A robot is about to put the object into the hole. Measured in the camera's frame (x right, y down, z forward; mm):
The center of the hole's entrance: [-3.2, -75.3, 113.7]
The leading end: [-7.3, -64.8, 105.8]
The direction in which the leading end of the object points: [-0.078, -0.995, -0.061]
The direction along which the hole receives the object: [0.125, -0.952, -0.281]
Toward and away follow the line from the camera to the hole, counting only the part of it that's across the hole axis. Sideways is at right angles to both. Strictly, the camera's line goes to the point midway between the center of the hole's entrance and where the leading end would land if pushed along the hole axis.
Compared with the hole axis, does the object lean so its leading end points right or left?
Left
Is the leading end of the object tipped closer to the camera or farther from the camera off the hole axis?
Farther
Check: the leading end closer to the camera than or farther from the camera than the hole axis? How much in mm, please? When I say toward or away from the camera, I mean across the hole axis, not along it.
10 mm closer
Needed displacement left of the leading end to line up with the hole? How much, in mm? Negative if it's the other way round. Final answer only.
-4
